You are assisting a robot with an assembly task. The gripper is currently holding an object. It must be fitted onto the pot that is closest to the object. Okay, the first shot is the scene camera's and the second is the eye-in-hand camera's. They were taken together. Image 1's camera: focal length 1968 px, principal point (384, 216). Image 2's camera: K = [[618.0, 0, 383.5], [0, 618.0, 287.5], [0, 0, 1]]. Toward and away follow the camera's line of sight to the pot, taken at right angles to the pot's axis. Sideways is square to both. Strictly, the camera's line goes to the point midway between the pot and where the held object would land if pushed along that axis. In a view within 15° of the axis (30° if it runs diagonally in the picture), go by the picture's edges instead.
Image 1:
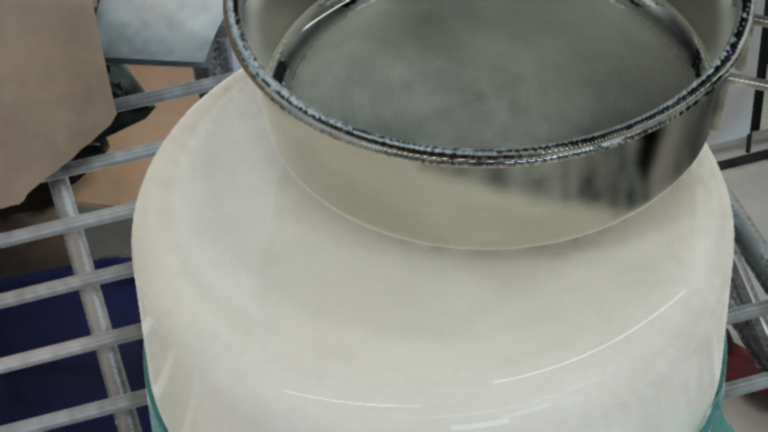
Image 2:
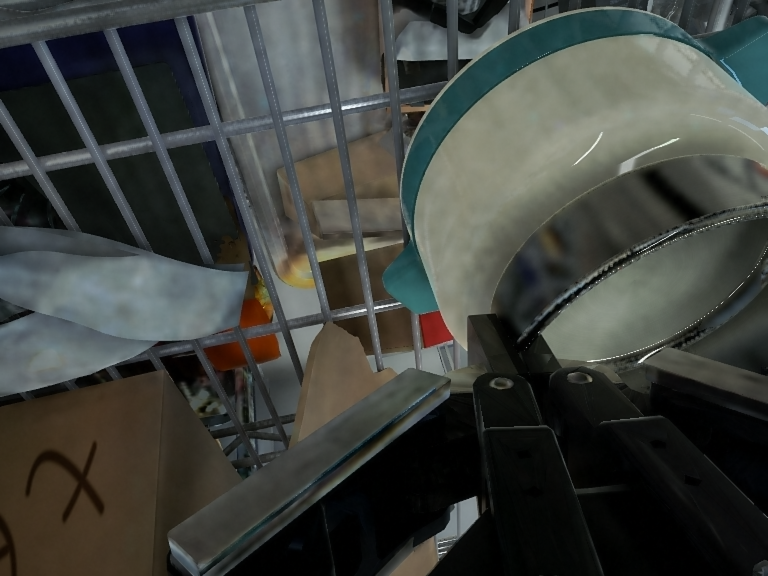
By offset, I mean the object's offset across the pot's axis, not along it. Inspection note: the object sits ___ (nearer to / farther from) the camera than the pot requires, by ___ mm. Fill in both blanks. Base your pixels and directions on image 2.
Nearer to, 17 mm

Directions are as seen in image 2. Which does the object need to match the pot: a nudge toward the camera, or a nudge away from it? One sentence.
It needs a nudge away from the camera.

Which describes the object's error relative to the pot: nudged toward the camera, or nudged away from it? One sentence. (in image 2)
It's nudged toward the camera.
